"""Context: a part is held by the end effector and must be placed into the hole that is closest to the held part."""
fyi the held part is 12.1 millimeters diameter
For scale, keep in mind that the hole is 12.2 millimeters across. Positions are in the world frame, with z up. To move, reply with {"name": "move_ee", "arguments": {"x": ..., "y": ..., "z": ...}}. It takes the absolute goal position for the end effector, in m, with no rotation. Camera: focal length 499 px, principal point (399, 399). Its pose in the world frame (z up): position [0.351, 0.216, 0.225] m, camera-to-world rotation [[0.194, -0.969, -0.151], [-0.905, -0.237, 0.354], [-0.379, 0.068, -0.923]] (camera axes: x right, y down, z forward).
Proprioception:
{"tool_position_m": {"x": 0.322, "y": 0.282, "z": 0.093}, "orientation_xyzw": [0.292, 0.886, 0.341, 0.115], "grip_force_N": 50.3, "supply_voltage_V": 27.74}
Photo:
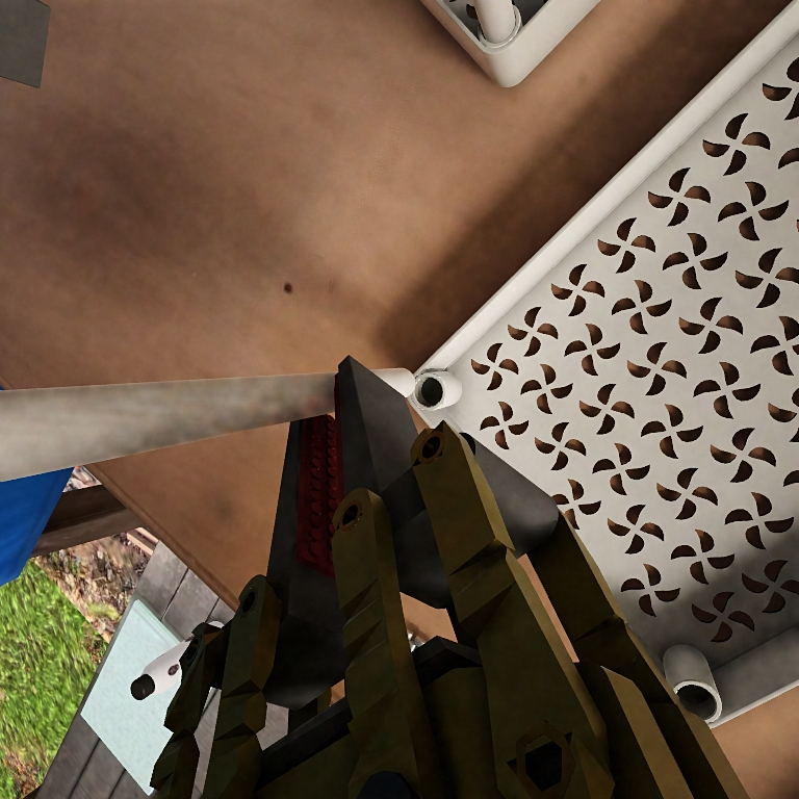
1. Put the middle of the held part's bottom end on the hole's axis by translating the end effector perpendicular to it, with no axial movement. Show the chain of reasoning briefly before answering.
Now at {"x": 0.322, "y": 0.282, "z": 0.093}
Move by {"x": -0.002, "y": -0.009, "z": 0.000}
x: 0.322 - 0.002 = 0.320
y: 0.282 - 0.009 = 0.273
z: 0.093 + 0.000 = 0.093
Answer: {"name": "move_ee", "arguments": {"x": 0.320, "y": 0.273, "z": 0.093}}

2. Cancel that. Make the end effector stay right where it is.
{"name": "move_ee", "arguments": {"x": 0.322, "y": 0.282, "z": 0.093}}

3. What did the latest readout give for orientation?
[0.292, 0.886, 0.341, 0.115]
